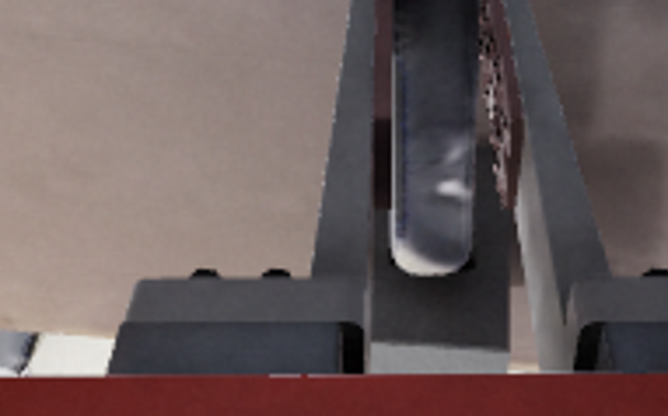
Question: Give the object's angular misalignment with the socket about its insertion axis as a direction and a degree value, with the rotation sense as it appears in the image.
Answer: anticlockwise 8 deg

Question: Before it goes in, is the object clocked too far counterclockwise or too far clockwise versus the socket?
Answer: counterclockwise

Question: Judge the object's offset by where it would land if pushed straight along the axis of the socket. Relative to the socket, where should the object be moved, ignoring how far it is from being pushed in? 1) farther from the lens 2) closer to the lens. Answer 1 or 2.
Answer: 1

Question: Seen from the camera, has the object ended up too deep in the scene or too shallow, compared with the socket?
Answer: Too shallow
